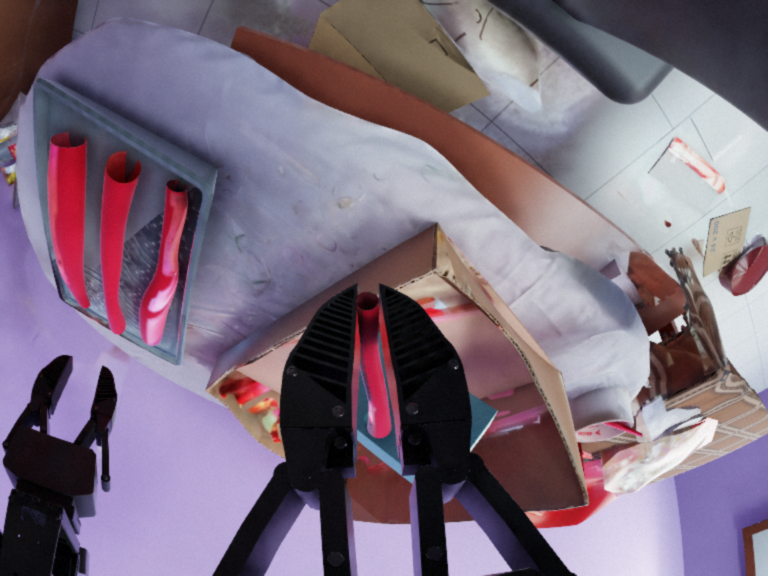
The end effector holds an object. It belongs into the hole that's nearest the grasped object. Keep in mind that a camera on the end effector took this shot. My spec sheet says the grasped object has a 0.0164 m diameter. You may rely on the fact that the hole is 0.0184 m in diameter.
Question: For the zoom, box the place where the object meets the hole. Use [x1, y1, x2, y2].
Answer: [330, 360, 430, 460]
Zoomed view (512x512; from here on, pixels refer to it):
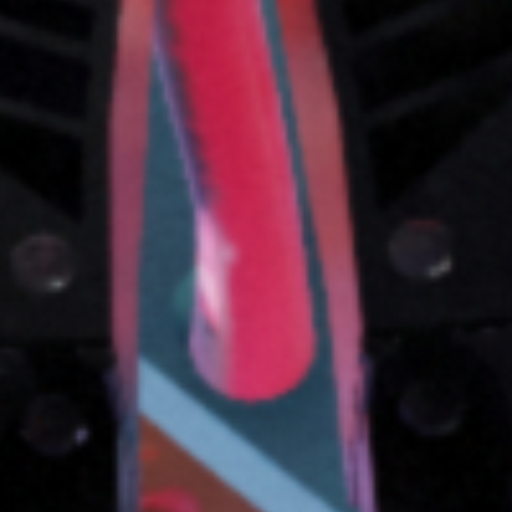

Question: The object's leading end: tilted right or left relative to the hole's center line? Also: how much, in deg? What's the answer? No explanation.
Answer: 0°

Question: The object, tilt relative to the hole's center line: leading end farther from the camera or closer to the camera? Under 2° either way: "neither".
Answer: neither

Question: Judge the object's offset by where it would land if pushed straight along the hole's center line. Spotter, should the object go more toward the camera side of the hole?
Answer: No

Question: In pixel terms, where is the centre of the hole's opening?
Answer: [237, 311]

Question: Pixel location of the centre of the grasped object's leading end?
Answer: [252, 344]

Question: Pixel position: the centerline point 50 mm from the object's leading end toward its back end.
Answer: [234, 186]

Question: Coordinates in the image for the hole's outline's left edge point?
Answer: [171, 320]

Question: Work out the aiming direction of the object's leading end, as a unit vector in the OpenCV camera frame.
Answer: [0.03, 0.67, 0.74]

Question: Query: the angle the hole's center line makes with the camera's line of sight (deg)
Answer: 22°

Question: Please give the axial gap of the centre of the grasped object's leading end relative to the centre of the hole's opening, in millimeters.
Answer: 10.7 mm

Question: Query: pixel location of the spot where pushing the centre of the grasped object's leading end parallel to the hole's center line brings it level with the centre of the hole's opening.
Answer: [256, 371]

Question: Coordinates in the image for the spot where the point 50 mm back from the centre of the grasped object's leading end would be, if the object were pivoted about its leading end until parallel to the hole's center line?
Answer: [230, 184]

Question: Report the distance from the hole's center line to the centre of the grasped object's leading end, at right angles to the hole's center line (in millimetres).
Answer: 9.6 mm
